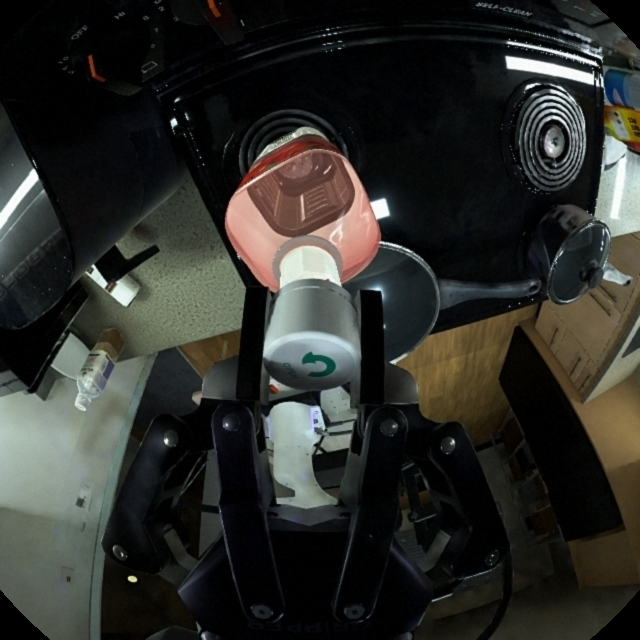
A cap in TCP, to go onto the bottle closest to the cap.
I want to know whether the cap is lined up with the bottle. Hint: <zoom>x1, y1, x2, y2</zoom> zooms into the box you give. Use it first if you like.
<zoom>200, 200, 410, 410</zoom>
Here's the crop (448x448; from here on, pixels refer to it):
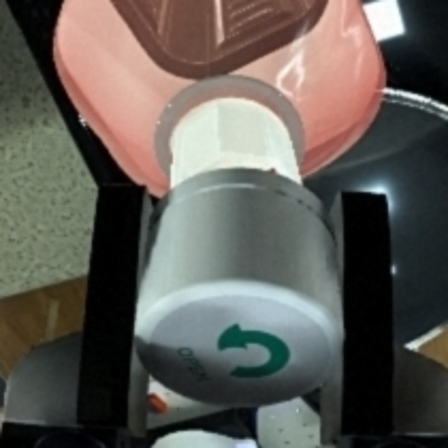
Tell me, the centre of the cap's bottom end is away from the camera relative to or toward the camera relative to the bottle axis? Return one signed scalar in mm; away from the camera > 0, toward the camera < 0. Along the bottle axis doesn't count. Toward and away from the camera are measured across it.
-4.0
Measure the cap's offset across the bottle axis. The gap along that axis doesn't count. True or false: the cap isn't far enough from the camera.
True
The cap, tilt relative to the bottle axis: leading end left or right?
Right
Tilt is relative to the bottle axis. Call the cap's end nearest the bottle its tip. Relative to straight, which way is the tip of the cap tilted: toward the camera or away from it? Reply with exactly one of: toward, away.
toward
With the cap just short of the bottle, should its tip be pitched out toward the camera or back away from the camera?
Back away from the camera
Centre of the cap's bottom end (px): (241, 242)
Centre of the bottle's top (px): (236, 208)
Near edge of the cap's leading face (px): (234, 166)
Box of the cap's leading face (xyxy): [147, 166, 334, 303]
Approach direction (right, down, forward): [-0.08, -0.65, 0.75]
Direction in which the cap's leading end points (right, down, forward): [0.00, -0.71, 0.71]
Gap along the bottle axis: 14.9 mm
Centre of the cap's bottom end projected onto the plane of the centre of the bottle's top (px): (236, 191)
